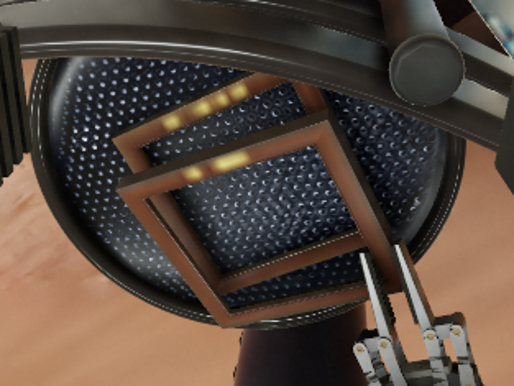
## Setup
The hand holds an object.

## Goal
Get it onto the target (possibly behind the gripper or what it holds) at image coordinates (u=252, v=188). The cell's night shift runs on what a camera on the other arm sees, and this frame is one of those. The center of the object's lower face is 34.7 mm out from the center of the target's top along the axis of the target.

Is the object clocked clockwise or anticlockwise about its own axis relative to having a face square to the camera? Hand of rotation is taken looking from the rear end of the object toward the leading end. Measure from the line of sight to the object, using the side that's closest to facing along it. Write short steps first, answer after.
Across its leading end, its midline runs from [176, 253] to [373, 200]
Square to the camera, that would run from [161, 213] to [378, 243]
So it's rolled about 31° anticlockwise
=> anticlockwise

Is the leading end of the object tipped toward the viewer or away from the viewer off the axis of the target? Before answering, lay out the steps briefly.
If it were straight, the object would be seen about 33° from end-on
It's seen about 44° from end-on
Its rear end leans 44 - 33 = 11° away from the viewer, so its leading end points toward the viewer
=> toward

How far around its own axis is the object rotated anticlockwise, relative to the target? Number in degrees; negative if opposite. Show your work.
Across its leading end, its midline runs from [176, 253] to [373, 200]
Matched to the target, that would run from [178, 255] to [372, 196]
So it's rolled about 2° clockwise
=> -2

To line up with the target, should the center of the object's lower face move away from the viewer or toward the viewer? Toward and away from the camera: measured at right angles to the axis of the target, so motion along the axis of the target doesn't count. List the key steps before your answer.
Leading end at [268, 228], target at [252, 188]
Gap along the axis ≈ 34.7 mm
Pushed straight on, it lands at [272, 206]
Its miss has a component of 13.6 px away from the viewer
Scale that way ≈ 1.01 px/mm
Offset = 13.6 / 1.01 = 13.5 mm
=> toward

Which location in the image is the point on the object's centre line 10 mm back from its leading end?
[267, 237]

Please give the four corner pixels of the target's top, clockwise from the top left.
[110, 139], [301, 51], [393, 238], [213, 298]

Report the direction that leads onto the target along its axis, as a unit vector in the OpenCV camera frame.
[0.14, -0.46, 0.88]

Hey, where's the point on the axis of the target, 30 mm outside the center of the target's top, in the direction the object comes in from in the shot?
[248, 207]

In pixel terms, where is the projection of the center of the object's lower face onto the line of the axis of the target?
[248, 210]
